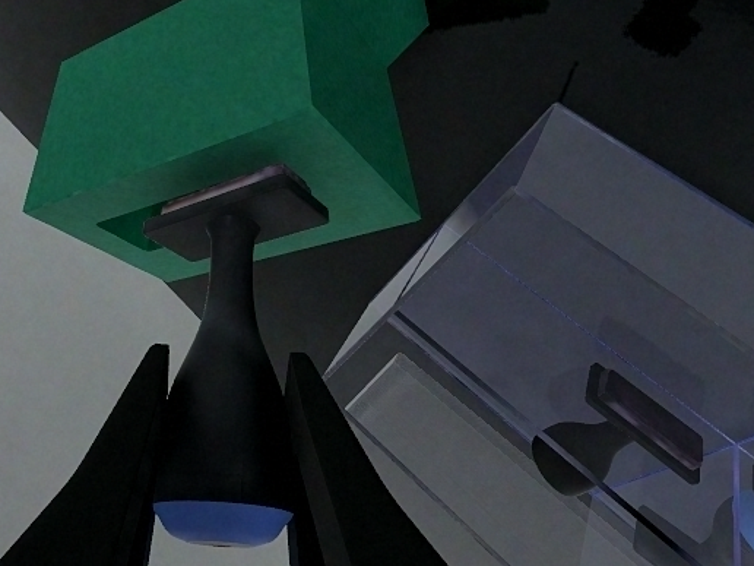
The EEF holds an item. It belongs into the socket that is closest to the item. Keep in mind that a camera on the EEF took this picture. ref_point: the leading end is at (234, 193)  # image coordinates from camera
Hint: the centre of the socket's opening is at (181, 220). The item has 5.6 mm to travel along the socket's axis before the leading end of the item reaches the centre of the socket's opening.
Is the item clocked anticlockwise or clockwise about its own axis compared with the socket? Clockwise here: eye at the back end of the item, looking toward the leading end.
anticlockwise

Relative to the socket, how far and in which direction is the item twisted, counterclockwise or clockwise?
It's twisted 3° counterclockwise.

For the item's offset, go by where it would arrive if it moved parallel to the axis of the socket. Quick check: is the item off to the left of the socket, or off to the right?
It's off to the right.

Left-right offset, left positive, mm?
-12.9 mm

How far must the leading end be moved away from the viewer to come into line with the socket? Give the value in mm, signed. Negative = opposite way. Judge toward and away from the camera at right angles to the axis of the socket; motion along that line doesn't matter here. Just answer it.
27.0

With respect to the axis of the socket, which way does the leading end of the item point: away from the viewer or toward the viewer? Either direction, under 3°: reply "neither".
neither

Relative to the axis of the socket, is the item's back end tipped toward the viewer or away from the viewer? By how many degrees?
toward, 2°

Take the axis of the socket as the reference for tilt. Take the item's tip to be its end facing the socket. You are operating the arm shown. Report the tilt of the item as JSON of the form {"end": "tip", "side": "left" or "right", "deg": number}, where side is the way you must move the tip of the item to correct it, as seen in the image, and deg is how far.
{"end": "tip", "side": "left", "deg": 2}

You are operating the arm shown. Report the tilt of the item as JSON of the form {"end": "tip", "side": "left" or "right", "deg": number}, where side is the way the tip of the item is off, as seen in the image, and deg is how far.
{"end": "tip", "side": "right", "deg": 2}
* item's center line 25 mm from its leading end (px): (229, 307)
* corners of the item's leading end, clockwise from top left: (161, 202), (281, 158), (312, 185), (194, 223)
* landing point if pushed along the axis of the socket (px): (234, 171)
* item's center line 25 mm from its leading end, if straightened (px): (234, 309)
